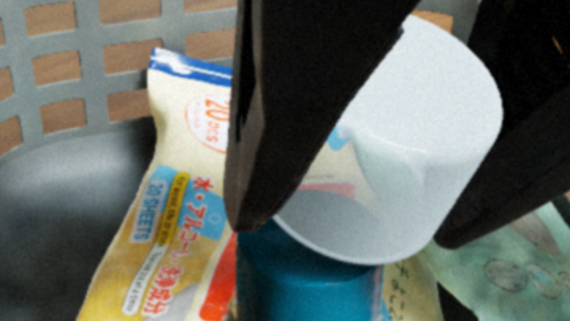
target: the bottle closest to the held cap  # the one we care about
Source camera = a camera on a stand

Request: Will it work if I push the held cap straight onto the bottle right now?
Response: Not yet. Tilt the held cap's top 16.1° left and 8.6° farther from the camera, pivoting on its lower end. Shift the held cap 5.1 mm left. Then slide it straight on.

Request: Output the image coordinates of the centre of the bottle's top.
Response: [311, 230]

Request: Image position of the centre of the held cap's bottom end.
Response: [344, 187]

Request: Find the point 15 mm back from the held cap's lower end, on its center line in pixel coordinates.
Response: [375, 127]

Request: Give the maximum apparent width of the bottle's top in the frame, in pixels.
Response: 150

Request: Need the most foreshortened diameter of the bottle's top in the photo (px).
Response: 96

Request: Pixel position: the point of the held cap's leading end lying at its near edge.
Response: [336, 262]

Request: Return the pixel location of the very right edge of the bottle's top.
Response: [387, 236]

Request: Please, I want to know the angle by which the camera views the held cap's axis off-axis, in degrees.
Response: 46.1

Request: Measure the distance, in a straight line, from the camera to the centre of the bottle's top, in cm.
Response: 19.5 cm

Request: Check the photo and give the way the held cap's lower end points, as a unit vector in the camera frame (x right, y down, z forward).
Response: [-0.23, 0.68, 0.69]

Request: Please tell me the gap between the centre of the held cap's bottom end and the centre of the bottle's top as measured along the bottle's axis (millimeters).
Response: 9.2

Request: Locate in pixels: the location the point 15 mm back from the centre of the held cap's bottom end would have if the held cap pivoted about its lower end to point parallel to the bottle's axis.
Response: [349, 114]

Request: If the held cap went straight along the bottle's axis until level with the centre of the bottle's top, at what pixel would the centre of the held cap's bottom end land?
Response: [341, 229]

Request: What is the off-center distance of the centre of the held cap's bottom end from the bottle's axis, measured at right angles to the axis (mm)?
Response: 5.2
